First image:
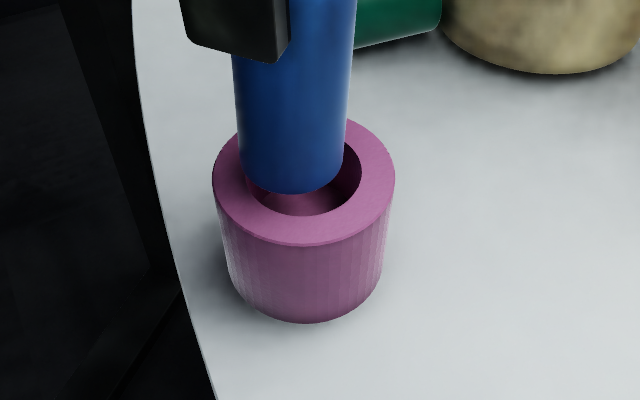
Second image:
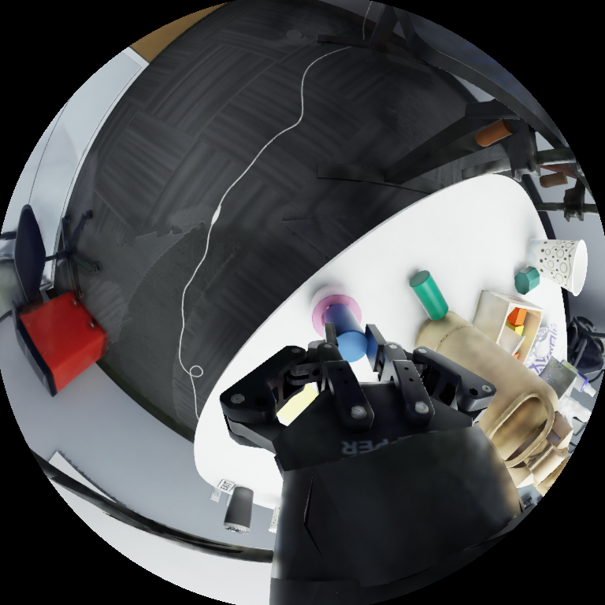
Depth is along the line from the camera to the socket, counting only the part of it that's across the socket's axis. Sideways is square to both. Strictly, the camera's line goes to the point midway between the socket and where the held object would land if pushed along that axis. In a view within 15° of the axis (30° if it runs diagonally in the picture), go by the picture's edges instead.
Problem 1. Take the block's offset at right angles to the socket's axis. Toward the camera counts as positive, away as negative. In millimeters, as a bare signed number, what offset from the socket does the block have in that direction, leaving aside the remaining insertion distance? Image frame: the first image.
-2.2

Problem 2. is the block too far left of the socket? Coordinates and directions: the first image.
yes

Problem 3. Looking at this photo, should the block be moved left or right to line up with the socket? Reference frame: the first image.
It should be moved right.
